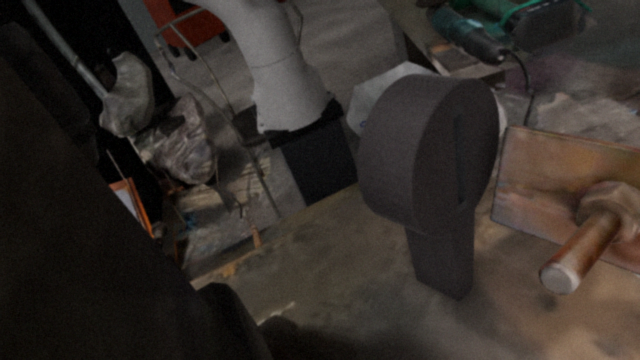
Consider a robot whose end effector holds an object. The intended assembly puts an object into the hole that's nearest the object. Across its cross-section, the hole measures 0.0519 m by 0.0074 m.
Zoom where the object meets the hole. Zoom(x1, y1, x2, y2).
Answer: zoom(390, 20, 640, 270)
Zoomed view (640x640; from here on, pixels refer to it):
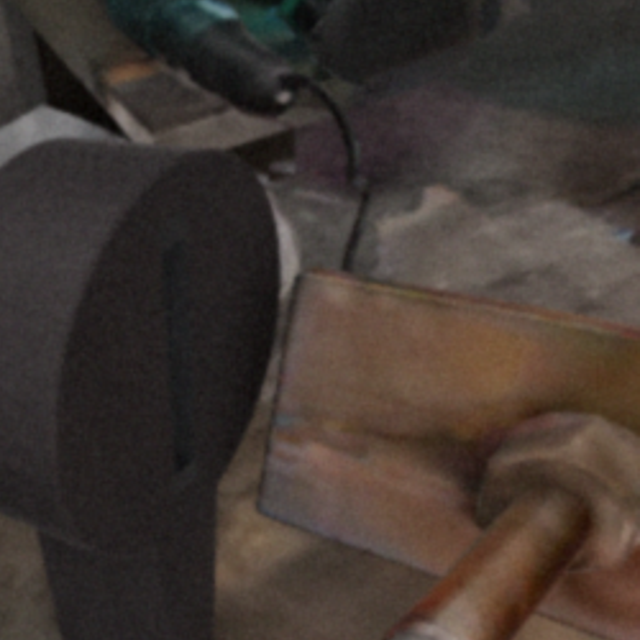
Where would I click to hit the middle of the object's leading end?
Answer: [279, 394]
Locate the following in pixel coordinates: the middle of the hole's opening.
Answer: [180, 362]
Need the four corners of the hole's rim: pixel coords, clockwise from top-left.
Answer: [162, 252], [184, 235], [194, 458], [176, 476]
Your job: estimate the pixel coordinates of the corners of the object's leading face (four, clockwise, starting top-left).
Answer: [292, 271], [307, 264], [267, 503], [253, 514]
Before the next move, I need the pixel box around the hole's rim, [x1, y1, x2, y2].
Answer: [162, 235, 194, 476]
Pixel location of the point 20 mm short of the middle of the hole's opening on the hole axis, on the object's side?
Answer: [278, 386]
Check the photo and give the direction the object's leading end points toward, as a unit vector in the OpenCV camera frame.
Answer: [-0.67, -0.28, 0.69]
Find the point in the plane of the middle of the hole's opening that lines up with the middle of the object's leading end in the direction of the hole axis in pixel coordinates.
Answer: [197, 374]
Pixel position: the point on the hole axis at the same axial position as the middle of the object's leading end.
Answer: [263, 383]
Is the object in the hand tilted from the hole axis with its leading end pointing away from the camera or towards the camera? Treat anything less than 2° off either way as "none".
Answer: none
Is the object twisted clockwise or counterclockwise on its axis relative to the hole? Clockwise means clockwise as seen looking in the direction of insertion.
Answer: Clockwise
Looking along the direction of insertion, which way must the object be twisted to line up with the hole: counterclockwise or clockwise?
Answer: counterclockwise
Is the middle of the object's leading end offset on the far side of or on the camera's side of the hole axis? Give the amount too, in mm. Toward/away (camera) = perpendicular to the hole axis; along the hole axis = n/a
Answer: 8.5 mm to the far side
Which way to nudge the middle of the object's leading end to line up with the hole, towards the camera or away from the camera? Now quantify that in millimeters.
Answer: 8.5 mm towards
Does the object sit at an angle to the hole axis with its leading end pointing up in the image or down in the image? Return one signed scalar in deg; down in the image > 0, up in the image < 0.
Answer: -1
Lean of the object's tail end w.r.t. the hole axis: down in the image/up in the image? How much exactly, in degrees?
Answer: 1° down
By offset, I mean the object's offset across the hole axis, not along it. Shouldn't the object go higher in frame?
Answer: Yes
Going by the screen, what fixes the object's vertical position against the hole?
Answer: Bring it higher
